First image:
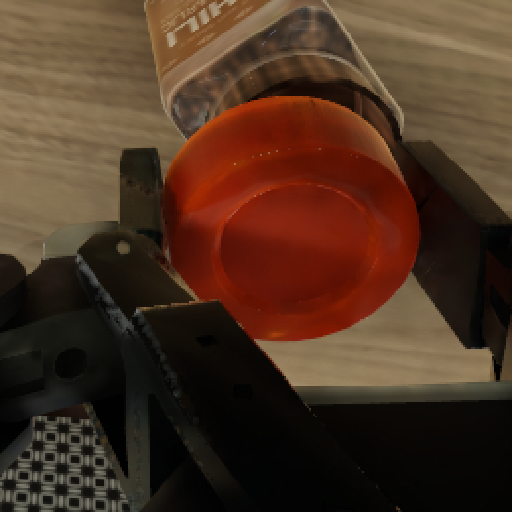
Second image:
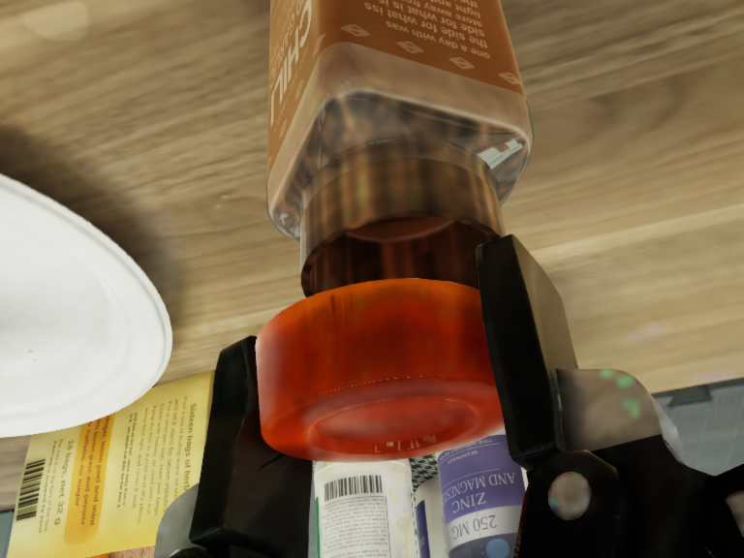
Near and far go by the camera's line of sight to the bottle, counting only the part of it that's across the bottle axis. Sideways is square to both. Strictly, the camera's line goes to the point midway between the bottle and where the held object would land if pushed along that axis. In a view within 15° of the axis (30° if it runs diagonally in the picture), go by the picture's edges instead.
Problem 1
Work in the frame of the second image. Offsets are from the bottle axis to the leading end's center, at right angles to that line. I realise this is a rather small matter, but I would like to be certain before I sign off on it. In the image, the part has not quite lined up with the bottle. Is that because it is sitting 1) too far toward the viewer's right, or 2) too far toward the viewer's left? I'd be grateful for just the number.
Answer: 2

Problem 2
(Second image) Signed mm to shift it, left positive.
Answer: -5 mm

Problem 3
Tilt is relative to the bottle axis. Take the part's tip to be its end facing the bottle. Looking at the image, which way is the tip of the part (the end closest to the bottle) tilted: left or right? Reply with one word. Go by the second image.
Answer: left

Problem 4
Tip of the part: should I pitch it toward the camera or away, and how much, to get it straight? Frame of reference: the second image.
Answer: Away, 6°

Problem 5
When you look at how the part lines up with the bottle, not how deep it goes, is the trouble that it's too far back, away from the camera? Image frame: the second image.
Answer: Yes

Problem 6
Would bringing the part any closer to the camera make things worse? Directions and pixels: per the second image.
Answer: No
